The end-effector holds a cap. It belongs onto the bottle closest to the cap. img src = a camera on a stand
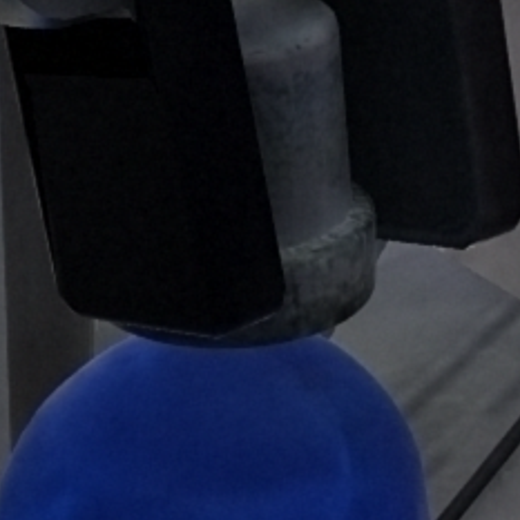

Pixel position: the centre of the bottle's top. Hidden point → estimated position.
(214, 402)
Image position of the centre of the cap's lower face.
(230, 285)
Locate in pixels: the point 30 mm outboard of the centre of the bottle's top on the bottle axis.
(221, 141)
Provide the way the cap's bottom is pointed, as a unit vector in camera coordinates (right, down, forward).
[0.02, 0.93, 0.36]
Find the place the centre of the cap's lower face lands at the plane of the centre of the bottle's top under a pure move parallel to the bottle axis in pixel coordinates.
(227, 347)
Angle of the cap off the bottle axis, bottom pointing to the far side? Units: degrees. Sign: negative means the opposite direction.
-18.0
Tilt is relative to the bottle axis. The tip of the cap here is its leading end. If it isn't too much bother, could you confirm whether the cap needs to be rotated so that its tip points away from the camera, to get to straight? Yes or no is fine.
Yes
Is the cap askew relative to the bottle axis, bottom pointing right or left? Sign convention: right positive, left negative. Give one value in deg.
3.1
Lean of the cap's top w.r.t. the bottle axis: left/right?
Left
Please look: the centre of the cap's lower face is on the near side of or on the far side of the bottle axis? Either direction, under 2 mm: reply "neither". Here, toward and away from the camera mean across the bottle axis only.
Far side
